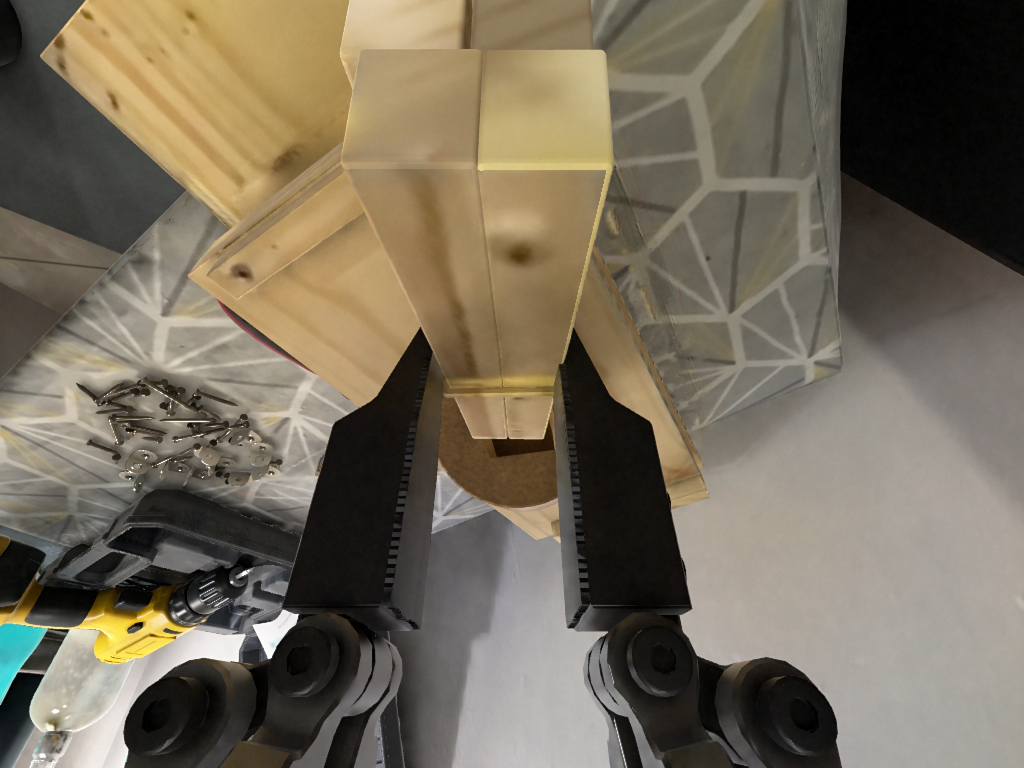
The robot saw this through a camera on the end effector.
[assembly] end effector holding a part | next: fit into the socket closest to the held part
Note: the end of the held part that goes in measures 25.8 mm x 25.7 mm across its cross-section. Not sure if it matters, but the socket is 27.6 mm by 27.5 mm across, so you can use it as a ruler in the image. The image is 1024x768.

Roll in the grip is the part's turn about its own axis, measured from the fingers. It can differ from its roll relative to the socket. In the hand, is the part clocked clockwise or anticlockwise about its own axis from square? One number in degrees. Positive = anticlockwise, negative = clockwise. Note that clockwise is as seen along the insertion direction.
-1
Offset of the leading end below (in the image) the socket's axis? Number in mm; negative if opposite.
-2
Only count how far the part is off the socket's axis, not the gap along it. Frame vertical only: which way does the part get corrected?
Toward the bottom
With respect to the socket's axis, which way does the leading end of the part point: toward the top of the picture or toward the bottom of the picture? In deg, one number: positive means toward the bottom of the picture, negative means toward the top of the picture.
+1
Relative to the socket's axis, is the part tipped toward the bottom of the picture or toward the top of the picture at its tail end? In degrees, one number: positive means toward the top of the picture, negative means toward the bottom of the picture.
+1
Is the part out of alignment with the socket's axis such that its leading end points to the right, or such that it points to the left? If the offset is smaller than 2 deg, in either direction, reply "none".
Left
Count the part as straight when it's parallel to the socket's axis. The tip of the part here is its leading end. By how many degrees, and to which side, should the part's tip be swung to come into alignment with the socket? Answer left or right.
4 degrees, right
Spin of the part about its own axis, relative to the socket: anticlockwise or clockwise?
Clockwise
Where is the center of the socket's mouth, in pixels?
[516, 416]
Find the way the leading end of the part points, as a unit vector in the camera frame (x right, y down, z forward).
[0.01, 0.32, 0.95]
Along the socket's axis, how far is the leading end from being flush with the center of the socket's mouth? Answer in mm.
Hard to tell from nearly end-on: roughly 8 to 25 mm. A side view would settle it.
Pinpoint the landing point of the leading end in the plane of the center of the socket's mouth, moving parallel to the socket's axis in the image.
[509, 412]
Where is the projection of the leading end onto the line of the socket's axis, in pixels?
[512, 406]
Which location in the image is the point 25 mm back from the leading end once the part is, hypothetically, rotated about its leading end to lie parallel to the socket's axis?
[497, 377]
